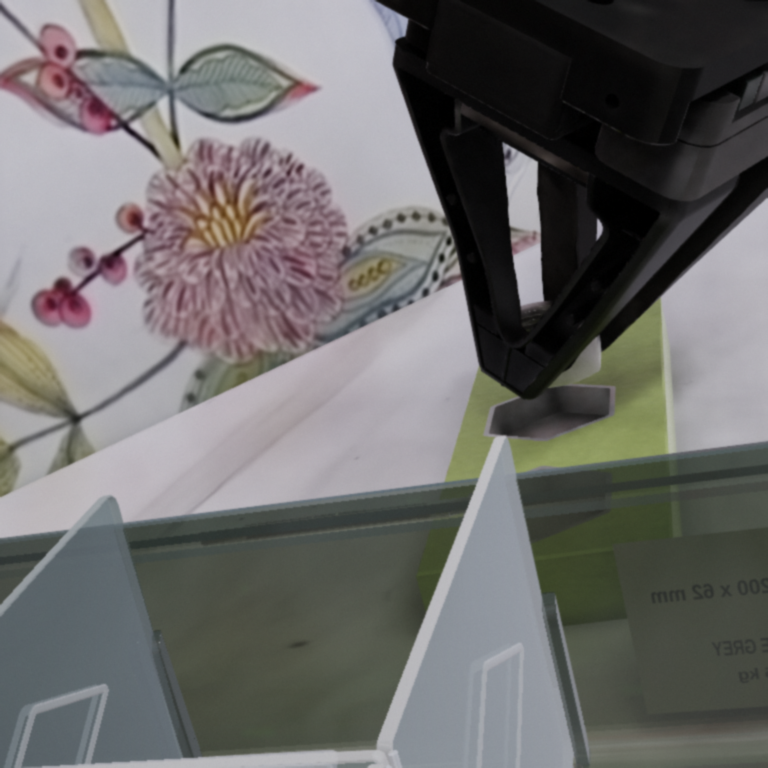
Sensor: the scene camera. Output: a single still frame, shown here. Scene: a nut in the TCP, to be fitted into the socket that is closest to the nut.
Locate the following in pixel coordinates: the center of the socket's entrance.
(550, 410)

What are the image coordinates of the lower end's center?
(549, 367)

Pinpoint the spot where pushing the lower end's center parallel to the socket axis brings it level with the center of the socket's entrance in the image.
(559, 412)

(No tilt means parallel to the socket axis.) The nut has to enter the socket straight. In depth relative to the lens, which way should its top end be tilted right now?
Away from the lens

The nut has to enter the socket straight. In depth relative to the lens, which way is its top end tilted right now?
Toward the lens

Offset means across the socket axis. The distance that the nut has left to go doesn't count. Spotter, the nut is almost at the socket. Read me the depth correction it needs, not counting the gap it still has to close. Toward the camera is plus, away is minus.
-2.3 mm

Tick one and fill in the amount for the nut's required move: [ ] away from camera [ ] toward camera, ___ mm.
Away from camera, 2.3 mm

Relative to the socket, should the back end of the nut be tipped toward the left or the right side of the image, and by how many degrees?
Toward the left side, 5 degrees

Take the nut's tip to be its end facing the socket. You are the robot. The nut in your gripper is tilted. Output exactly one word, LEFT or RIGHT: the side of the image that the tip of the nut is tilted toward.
LEFT
